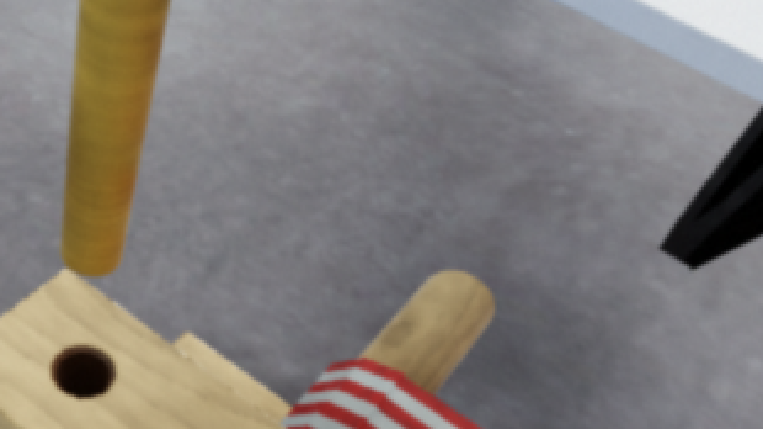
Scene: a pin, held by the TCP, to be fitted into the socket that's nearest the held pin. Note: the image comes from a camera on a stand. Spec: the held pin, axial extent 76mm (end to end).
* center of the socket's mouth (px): (83, 370)
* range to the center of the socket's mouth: 8.4 cm
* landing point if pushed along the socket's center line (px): (81, 370)
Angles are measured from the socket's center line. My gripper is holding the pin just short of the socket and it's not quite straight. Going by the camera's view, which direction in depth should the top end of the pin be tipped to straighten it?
Away from the camera
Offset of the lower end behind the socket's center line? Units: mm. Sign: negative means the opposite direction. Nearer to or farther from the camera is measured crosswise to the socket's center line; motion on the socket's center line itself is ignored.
0.0
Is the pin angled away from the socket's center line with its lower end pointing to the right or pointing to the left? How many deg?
left, 2 degrees
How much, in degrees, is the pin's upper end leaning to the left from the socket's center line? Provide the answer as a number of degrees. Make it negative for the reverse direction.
-2
